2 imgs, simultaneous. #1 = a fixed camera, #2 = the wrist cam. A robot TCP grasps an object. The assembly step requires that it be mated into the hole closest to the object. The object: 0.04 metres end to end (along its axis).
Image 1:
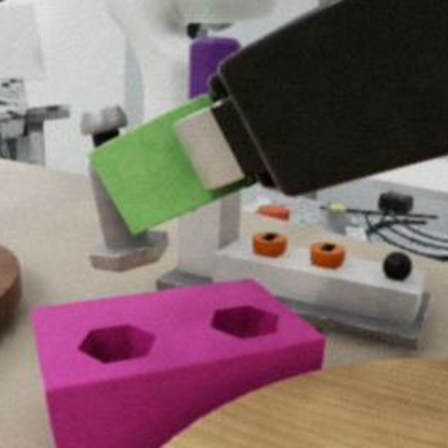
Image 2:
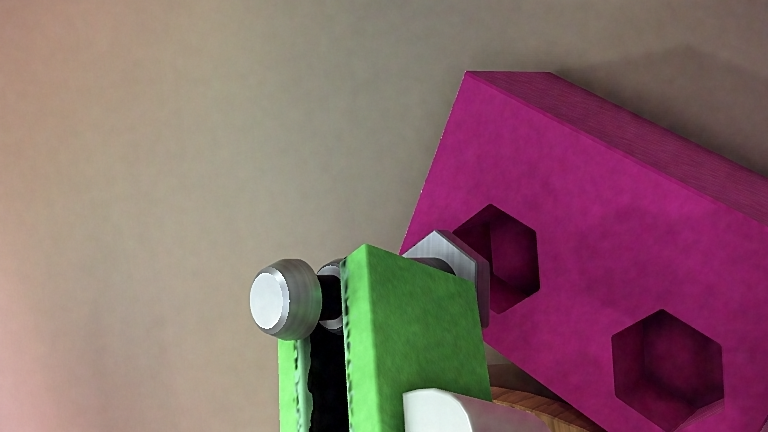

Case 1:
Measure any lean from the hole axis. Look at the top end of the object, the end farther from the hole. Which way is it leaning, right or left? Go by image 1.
Left

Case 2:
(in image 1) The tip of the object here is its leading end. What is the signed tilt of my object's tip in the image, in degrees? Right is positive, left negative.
11°

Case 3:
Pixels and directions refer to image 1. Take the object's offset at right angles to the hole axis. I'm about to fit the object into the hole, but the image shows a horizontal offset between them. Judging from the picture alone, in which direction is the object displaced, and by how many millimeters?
Right, 5.2 mm.

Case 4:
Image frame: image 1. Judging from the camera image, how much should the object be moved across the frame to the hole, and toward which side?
5.2 mm toward the left

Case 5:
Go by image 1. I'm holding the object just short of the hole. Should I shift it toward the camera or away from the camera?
I should shift it toward the camera.
